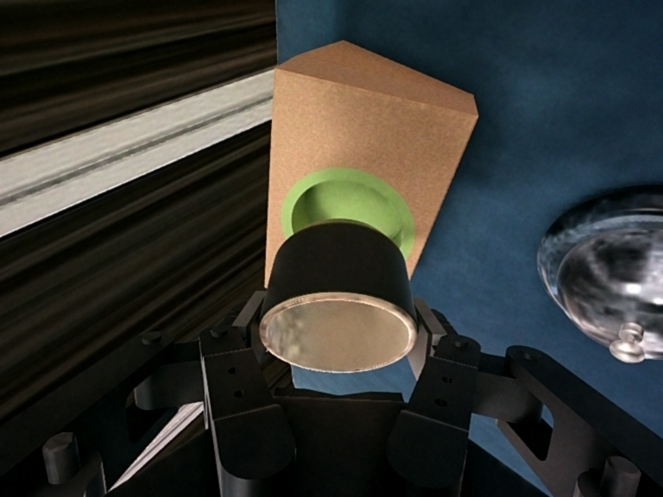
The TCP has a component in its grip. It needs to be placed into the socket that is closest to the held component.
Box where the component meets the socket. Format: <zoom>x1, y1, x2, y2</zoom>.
<zoom>240, 110, 540, 410</zoom>
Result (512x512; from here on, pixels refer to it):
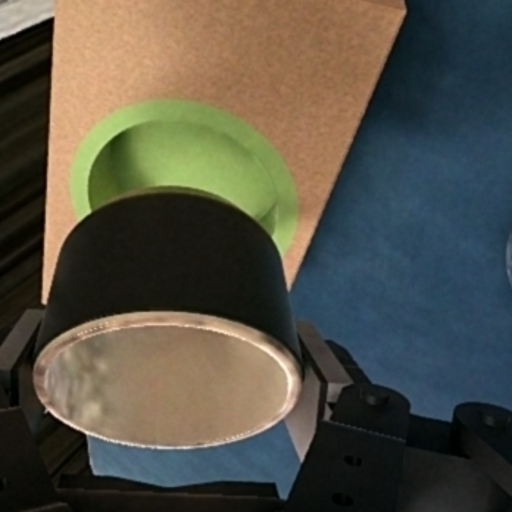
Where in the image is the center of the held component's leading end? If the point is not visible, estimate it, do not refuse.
(169, 250)
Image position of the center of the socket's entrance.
(179, 207)
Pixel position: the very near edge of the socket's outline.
(209, 125)
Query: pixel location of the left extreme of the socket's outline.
(89, 174)
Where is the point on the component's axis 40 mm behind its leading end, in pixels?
(166, 387)
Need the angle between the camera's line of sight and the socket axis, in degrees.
37°
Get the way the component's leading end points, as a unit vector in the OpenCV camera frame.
[0.03, -0.74, 0.67]
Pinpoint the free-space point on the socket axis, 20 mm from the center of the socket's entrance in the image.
(165, 246)
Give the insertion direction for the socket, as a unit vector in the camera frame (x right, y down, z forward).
[0.24, -0.60, 0.77]
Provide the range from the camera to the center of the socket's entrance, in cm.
19.0 cm
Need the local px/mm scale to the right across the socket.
3.2
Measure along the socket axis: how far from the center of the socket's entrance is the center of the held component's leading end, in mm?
32.1 mm
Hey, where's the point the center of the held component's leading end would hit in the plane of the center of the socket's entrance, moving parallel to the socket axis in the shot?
(193, 185)
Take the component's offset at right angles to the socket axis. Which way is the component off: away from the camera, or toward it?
toward
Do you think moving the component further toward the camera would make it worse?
Yes
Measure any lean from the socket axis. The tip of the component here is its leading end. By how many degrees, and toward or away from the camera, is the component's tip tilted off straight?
7 degrees, toward the camera.
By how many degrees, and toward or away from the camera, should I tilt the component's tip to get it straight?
7 degrees, away from the camera.
